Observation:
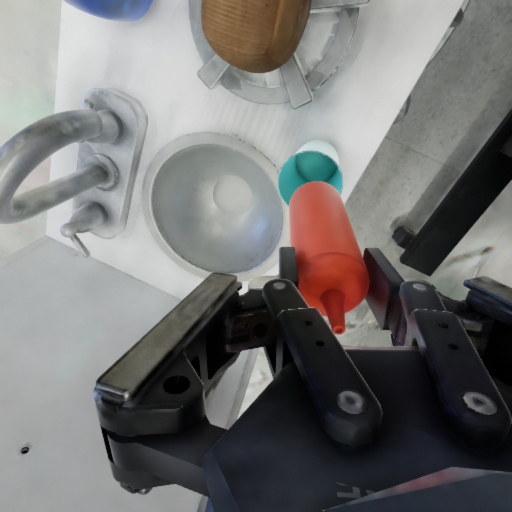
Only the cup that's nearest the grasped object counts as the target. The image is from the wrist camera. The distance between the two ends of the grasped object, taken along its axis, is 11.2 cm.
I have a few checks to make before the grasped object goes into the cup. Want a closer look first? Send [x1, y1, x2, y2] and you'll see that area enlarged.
[230, 120, 460, 350]
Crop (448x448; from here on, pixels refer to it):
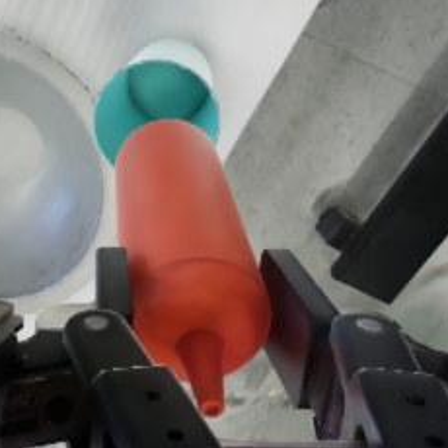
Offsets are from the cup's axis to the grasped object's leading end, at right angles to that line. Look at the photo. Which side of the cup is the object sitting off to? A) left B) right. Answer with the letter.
B
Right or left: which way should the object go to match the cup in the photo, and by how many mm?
Left, 7.8 mm
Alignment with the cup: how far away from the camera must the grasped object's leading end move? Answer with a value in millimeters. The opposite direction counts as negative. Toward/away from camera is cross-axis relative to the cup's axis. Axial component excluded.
-1.1
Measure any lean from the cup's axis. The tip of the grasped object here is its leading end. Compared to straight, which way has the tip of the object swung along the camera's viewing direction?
Toward the camera
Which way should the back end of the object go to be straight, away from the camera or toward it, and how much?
Toward the camera, 3.0 degrees.
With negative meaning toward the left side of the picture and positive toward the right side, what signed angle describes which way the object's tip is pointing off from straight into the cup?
-10.4°
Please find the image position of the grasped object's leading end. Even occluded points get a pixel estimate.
x=165, y=165
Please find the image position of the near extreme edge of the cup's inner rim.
x=171, y=63
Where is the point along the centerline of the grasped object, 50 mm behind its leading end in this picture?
x=180, y=244
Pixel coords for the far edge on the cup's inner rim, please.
x=139, y=180
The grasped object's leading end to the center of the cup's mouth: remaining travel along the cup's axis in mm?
37.1 mm
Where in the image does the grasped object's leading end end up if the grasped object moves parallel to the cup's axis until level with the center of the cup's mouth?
x=173, y=132
